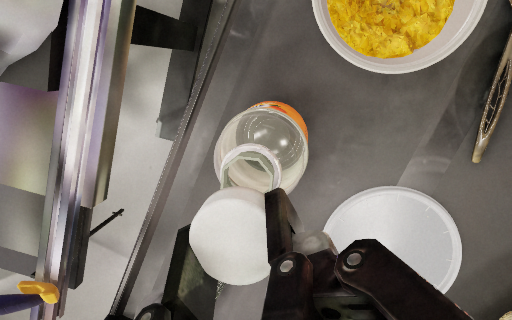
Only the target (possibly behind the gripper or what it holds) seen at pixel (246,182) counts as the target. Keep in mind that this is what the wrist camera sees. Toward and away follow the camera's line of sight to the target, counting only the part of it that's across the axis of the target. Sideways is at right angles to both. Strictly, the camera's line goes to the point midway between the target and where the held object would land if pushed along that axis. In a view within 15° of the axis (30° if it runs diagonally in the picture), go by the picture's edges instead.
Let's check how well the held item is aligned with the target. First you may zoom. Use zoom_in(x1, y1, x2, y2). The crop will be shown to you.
zoom_in(160, 140, 330, 310)
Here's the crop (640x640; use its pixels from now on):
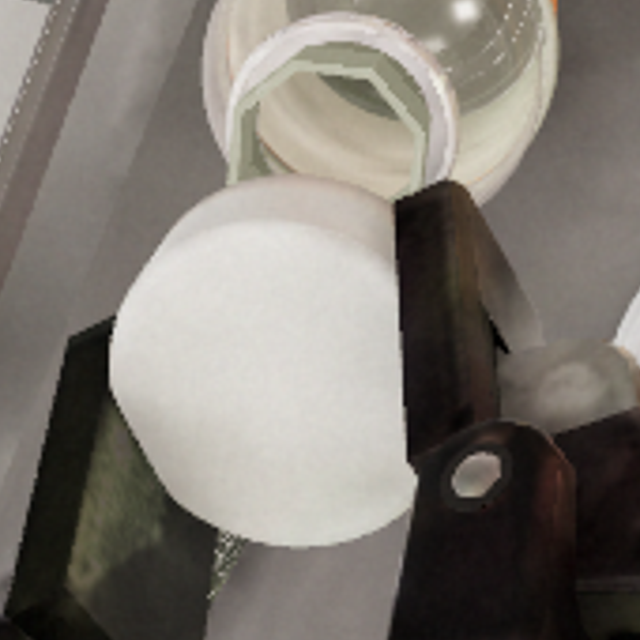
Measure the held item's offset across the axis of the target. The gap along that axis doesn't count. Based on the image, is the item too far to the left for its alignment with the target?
No
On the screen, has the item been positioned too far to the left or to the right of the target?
It has been positioned too far to the right.
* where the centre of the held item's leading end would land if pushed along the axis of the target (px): [372, 172]
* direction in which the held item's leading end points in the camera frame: [0.16, -0.26, 0.95]
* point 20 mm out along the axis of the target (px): [302, 202]
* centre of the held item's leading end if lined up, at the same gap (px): [241, 312]
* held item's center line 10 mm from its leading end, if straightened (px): [289, 369]
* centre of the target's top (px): [325, 159]
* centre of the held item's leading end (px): [305, 330]
